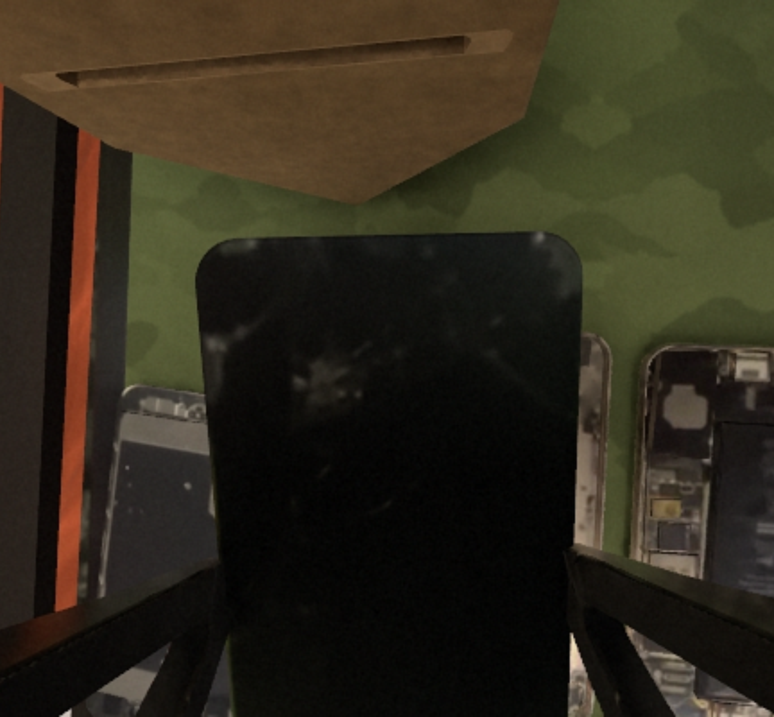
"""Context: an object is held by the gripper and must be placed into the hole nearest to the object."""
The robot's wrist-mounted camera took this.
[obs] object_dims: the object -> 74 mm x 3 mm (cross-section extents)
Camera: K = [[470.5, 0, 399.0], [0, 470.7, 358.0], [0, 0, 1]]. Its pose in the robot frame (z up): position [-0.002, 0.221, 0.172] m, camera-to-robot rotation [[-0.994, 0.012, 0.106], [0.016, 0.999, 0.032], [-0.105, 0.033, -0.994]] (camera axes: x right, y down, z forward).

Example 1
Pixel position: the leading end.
(388, 234)
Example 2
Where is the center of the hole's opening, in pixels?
(255, 63)
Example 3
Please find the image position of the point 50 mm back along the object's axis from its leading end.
(394, 485)
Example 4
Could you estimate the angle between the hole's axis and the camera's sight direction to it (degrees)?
61°
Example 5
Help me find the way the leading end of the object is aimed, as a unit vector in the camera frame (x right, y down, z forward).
[-0.02, -0.99, -0.15]
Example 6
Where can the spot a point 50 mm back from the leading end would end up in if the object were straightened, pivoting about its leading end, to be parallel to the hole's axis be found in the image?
(392, 495)
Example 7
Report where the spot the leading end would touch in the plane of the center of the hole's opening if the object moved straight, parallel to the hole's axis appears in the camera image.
(385, 74)
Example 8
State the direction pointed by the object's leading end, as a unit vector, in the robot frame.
[-0.01, -0.99, 0.11]
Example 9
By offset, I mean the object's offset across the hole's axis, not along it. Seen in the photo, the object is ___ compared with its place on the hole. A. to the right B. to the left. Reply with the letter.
A
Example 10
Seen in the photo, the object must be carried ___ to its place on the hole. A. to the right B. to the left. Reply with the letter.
B
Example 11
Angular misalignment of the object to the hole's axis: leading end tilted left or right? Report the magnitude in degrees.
left, 1°
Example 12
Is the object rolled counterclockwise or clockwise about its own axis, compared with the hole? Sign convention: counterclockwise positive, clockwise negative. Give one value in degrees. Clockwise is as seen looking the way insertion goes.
-7
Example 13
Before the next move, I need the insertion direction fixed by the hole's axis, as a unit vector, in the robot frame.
[0.00, -1.00, 0.00]
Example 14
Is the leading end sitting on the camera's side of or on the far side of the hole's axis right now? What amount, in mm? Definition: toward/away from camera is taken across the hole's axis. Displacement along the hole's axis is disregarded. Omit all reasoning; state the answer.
far side, 0.7 mm
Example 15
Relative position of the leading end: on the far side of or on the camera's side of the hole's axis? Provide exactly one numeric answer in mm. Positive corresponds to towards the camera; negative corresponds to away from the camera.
-0.7
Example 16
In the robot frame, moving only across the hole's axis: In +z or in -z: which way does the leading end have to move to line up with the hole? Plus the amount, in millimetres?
+z, 6.6 mm
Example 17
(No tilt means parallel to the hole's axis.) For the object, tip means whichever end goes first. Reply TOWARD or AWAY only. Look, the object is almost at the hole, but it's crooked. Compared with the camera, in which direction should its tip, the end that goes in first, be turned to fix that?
AWAY
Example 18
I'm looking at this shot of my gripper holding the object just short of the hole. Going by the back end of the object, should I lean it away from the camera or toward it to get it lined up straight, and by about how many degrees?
Toward the camera, 6°
